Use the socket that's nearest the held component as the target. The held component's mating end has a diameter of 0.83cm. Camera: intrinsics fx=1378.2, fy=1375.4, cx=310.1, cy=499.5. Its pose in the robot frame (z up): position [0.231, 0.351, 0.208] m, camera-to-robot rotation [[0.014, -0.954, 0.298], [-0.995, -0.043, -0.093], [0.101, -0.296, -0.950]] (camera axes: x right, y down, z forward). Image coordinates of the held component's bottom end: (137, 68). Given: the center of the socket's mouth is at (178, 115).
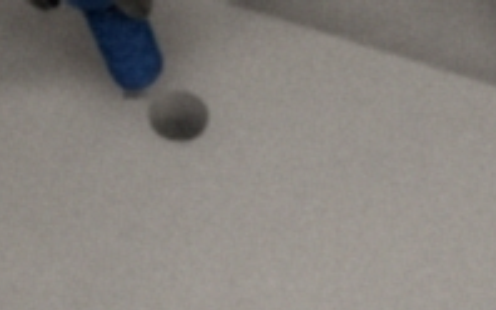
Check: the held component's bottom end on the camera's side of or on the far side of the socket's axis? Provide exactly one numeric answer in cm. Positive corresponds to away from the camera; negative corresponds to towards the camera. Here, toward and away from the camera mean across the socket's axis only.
0.59
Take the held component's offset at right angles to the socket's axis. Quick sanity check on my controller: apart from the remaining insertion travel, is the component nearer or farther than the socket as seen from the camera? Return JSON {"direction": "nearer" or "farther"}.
{"direction": "farther"}
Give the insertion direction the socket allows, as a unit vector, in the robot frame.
[0.00, 0.00, -1.00]
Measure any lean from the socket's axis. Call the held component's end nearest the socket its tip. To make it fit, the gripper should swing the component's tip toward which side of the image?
Left
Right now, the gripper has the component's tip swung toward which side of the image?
Right
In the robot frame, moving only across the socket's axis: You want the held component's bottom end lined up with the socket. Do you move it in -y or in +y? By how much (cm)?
-y, 0.65 cm
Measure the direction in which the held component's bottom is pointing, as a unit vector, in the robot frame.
[-0.06, -0.26, -0.96]
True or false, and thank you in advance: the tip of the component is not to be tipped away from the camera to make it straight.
False
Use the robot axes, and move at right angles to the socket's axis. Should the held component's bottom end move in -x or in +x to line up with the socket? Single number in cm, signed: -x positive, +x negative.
0.55
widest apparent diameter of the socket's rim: 59 px
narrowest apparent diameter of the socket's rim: 50 px
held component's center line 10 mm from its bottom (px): (118, 23)
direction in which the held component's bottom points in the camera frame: [0.16, 0.36, 0.92]
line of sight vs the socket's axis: 32.8 degrees
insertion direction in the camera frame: [-0.10, 0.30, 0.95]
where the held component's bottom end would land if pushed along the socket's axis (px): (137, 81)
